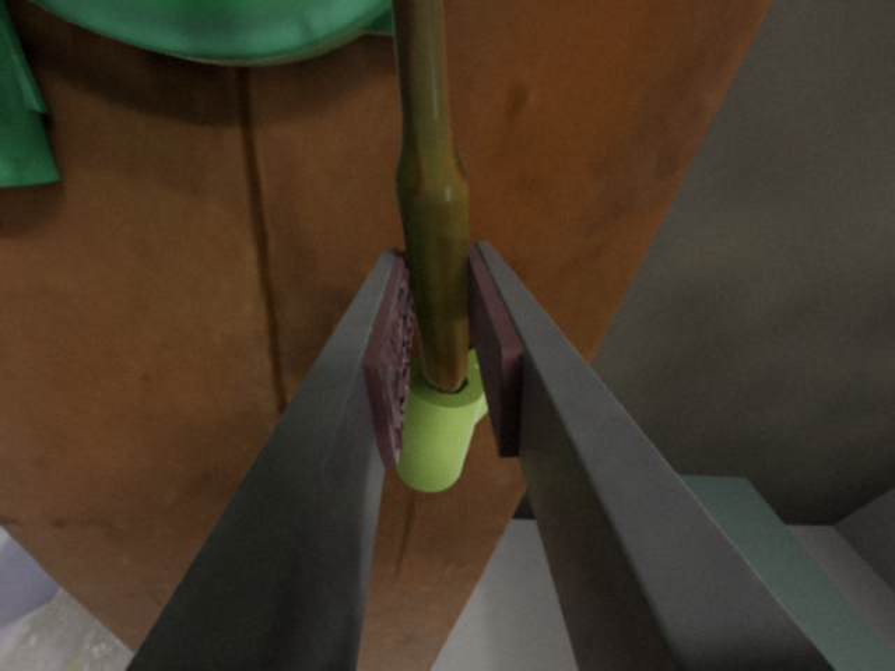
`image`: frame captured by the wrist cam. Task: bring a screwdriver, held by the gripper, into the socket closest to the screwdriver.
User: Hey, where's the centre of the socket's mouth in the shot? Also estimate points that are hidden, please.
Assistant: (445, 377)
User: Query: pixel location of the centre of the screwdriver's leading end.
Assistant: (447, 384)
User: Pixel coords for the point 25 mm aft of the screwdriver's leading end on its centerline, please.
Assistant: (443, 332)
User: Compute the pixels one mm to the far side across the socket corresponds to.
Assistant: 1.8
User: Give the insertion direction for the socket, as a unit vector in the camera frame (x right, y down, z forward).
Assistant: [-0.16, 0.81, 0.57]
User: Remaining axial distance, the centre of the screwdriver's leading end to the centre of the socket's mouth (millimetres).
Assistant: 1 mm
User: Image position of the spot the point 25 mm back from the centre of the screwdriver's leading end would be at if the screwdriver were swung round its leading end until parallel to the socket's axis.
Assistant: (459, 325)
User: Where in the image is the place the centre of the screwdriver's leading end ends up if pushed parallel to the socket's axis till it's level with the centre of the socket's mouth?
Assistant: (446, 386)
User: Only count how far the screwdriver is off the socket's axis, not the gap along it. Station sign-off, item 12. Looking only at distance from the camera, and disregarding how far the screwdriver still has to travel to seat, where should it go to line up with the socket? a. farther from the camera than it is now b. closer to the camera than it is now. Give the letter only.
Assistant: a
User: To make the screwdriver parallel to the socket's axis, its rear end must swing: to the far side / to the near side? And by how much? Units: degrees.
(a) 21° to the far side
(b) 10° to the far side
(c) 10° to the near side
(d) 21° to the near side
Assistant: b
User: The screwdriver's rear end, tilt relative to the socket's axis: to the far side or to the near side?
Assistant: near side
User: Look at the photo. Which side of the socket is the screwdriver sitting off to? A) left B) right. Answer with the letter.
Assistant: B
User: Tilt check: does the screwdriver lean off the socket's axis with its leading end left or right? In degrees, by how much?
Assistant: right, 10°
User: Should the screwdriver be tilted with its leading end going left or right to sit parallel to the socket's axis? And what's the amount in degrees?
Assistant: left, 10°
